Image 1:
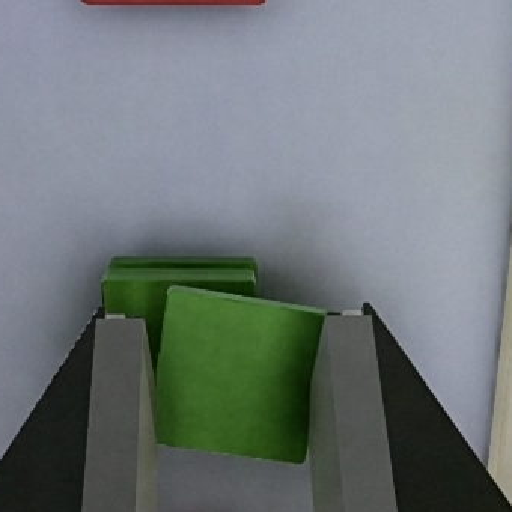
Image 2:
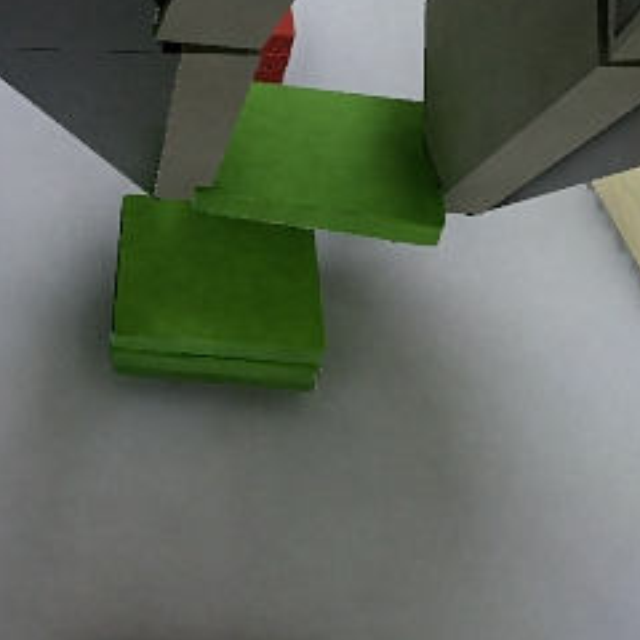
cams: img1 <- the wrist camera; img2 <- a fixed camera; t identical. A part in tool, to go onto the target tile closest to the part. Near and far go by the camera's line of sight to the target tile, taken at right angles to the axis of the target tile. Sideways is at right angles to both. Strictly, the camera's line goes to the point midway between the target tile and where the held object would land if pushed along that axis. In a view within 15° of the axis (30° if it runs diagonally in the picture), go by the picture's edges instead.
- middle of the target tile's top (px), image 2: x=217, y=264
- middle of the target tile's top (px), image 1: x=180, y=349
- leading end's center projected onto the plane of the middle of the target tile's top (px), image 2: x=292, y=253
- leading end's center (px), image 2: x=318, y=165
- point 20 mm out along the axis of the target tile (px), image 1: x=176, y=410
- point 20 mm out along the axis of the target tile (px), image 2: x=242, y=141
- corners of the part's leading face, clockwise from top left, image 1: x=169, y=283, x=337, y=310, x=302, y=456, x=147, y=435
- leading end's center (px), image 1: x=239, y=375
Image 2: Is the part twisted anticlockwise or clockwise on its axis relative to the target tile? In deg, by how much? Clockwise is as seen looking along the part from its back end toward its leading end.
9° clockwise
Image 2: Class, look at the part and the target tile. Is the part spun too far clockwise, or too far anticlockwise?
clockwise
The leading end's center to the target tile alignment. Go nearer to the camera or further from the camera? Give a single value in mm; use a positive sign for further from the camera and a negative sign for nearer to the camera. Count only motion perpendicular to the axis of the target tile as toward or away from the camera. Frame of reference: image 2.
-5.0
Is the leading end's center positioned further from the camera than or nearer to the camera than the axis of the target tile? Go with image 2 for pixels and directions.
further
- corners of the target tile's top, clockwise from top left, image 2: x=121, y=191, x=313, y=203, x=329, y=352, x=109, y=333
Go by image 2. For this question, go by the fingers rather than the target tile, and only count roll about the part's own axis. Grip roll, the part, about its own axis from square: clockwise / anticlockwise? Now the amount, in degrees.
10° clockwise
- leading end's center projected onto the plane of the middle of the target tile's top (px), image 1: x=236, y=332
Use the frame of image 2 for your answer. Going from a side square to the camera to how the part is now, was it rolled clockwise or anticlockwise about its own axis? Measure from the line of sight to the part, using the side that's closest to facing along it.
anticlockwise
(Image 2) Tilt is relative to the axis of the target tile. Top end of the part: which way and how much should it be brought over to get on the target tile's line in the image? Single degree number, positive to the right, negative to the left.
2°
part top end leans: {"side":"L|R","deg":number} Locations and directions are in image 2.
{"side":"L","deg":2}
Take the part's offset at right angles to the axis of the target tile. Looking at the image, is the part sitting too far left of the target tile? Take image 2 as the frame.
No
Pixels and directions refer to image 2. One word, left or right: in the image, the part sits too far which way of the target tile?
right
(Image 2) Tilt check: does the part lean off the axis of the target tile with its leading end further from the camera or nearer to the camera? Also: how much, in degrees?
6° nearer
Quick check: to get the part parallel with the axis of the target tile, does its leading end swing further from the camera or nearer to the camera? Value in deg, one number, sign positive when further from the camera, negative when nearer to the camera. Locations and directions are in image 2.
6
